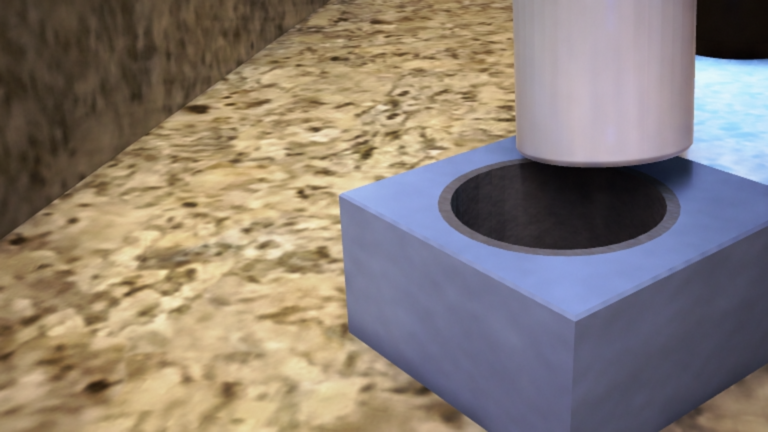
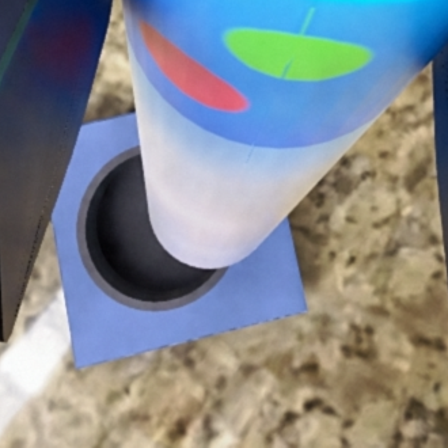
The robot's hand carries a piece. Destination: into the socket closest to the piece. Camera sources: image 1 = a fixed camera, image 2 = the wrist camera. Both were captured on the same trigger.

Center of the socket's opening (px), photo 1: (556, 200)
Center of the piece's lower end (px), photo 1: (603, 149)
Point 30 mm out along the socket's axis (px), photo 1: (561, 47)
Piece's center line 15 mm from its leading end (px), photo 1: (601, 74)
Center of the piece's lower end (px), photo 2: (211, 203)
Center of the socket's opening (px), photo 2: (158, 224)
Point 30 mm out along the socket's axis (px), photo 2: (150, 232)
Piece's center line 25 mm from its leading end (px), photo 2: (214, 189)
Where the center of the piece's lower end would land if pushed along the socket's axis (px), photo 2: (211, 202)
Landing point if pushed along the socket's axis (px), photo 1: (601, 175)
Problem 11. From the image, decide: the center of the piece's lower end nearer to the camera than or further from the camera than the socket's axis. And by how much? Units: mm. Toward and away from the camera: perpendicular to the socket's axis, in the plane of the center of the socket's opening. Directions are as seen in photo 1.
13.4 mm further
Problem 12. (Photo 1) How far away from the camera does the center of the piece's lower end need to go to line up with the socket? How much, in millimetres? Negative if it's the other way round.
-13.4
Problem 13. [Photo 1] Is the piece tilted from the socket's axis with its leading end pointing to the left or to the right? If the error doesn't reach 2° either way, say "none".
Right
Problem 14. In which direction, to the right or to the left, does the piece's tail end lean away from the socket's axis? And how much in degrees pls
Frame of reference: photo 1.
4° left
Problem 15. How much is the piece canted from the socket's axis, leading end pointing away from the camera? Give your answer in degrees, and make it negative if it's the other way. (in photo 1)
-9
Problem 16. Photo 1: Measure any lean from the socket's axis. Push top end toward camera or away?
toward
